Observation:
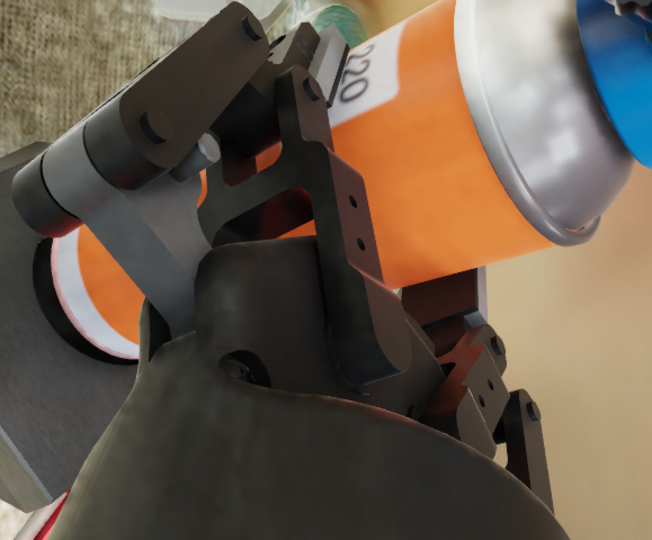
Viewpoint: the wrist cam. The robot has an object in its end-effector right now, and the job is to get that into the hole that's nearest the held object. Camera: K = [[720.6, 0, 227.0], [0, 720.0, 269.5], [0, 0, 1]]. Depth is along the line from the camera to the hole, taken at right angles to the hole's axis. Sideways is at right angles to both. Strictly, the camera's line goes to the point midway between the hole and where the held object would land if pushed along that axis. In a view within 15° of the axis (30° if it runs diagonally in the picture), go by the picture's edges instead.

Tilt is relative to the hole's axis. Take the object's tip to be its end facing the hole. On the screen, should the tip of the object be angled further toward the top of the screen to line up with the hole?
No

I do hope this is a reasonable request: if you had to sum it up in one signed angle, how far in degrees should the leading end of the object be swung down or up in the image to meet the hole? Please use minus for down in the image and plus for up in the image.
-13°

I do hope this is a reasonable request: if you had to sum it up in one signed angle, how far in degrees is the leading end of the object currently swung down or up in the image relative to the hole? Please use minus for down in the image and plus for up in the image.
+13°

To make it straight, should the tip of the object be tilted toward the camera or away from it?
The tip should be tilted 5° away from the camera.

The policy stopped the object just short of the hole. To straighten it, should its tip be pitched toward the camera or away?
Its tip should be pitched away from the camera.

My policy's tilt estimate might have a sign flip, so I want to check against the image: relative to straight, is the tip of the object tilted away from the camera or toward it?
The tip is tilted toward the camera.
